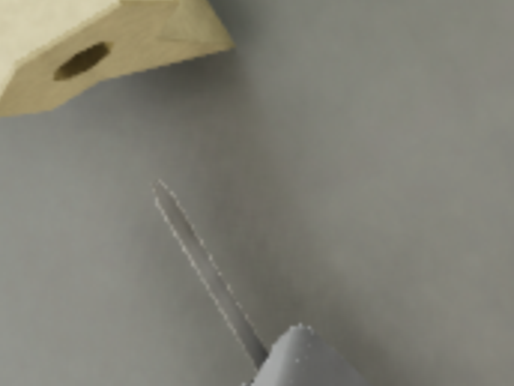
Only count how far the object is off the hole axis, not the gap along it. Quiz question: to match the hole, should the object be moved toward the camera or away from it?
Toward it
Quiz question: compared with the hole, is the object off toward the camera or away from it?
Away from it
